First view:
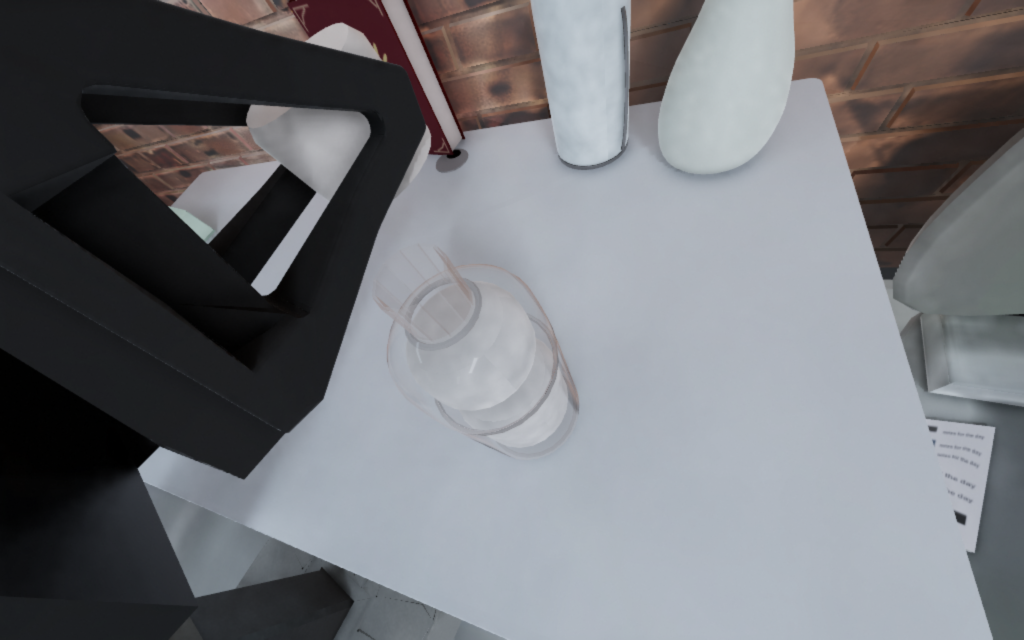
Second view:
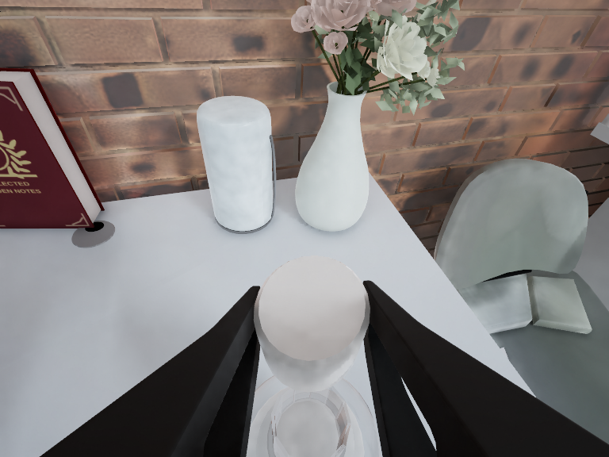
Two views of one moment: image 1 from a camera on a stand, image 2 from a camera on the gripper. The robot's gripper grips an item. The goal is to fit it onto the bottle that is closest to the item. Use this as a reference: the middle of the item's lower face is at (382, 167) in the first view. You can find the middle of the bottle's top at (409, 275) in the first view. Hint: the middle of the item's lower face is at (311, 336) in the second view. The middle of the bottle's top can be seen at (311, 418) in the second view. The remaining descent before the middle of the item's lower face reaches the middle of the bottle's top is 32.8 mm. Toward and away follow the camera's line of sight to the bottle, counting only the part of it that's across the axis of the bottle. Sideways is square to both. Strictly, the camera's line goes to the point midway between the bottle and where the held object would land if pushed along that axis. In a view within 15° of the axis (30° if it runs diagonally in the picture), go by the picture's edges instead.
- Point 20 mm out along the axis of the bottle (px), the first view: (376, 240)
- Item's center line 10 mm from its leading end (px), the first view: (356, 141)
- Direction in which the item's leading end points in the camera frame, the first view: [0.40, 0.37, 0.84]
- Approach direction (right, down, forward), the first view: [0.28, 0.47, 0.84]
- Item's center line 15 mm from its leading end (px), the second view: (311, 321)
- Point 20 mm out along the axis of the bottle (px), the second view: (315, 402)
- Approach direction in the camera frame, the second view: [-0.06, 0.72, 0.70]
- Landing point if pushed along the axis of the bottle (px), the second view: (306, 371)
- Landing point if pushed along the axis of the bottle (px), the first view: (432, 238)

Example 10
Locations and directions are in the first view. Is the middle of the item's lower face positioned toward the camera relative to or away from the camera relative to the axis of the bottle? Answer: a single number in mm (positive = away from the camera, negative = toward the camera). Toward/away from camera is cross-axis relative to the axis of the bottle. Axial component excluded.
9

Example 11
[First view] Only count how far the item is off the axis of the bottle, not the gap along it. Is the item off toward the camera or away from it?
away

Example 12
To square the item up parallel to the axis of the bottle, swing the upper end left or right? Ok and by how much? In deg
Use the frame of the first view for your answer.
Right, 9°

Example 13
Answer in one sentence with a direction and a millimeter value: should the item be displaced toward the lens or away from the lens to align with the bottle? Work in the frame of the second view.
It should be displaced 18 mm toward the lens.

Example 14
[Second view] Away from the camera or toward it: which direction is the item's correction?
Toward the camera.
